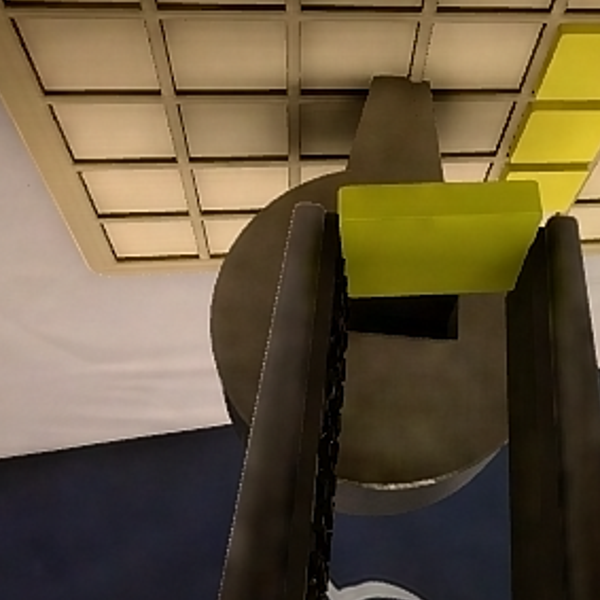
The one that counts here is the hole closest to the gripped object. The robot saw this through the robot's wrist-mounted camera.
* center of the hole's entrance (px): [386, 310]
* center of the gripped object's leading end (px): [430, 279]
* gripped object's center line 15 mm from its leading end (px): [436, 235]
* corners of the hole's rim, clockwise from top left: [315, 280], [459, 294], [458, 340], [309, 327]
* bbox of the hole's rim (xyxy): [309, 280, 459, 340]
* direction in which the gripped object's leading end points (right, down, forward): [-0.05, 0.47, 0.88]
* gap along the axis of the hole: 46.6 mm
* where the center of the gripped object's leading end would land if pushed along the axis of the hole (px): [396, 378]

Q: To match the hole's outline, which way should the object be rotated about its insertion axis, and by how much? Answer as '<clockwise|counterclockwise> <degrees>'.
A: clockwise 6

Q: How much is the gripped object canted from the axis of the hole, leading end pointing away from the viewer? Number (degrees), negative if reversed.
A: 3

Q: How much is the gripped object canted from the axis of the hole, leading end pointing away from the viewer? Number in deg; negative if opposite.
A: 3

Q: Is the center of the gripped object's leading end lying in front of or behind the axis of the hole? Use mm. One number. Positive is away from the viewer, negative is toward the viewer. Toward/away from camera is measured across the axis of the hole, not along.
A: -13.3

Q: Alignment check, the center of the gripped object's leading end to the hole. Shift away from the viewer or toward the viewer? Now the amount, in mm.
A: 13.3 mm away

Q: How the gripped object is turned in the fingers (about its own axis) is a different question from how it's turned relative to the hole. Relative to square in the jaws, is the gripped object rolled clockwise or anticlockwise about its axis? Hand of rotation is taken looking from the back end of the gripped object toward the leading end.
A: anticlockwise

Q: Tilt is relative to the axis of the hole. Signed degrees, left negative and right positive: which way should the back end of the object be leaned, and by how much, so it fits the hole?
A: +5°

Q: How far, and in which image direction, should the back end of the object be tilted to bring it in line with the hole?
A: 5° to the right
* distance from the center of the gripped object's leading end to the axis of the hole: 14.5 mm
